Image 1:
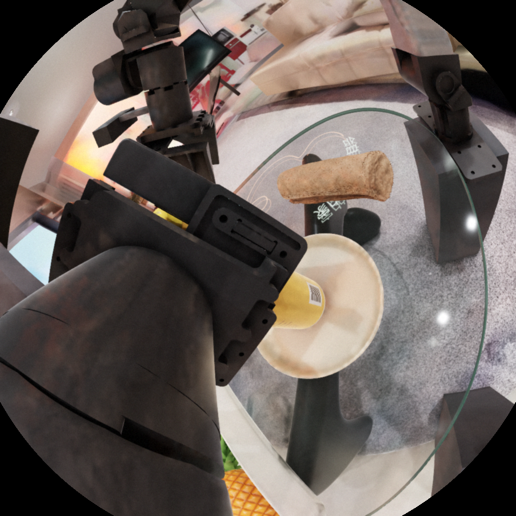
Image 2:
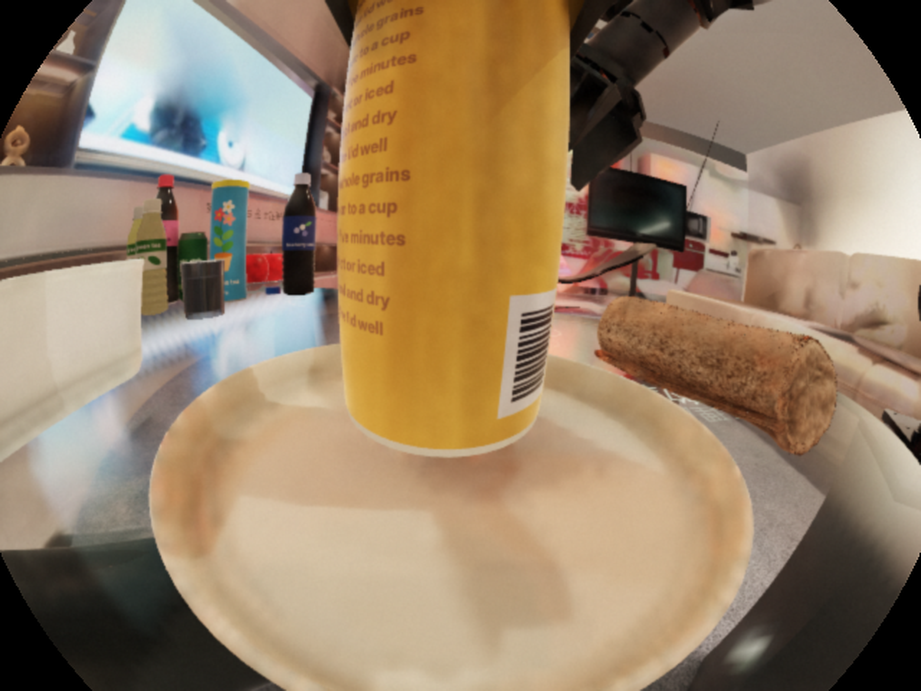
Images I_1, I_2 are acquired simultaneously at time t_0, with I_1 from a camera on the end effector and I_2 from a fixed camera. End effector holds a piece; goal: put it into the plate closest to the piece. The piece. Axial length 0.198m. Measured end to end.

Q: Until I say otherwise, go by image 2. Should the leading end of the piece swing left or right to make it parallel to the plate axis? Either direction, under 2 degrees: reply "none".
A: none

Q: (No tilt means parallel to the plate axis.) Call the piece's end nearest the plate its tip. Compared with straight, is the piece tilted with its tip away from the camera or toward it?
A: It's tilted with its tip away from the camera.

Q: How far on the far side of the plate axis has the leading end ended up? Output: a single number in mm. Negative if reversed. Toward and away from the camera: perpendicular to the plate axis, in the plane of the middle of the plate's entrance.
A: -0.8
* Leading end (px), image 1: (301, 303)
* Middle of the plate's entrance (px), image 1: (304, 302)
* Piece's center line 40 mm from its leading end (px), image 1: (284, 299)
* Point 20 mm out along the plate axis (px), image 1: (295, 299)
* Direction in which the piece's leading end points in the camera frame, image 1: [0.66, 0.31, 0.69]
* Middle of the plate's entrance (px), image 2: (449, 409)
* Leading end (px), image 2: (442, 398)
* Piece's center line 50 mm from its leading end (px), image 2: (448, 248)
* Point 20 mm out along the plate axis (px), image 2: (452, 354)
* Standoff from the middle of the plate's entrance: 4.5 mm
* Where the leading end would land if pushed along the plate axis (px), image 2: (442, 410)
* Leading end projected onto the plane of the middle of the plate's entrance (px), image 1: (303, 304)
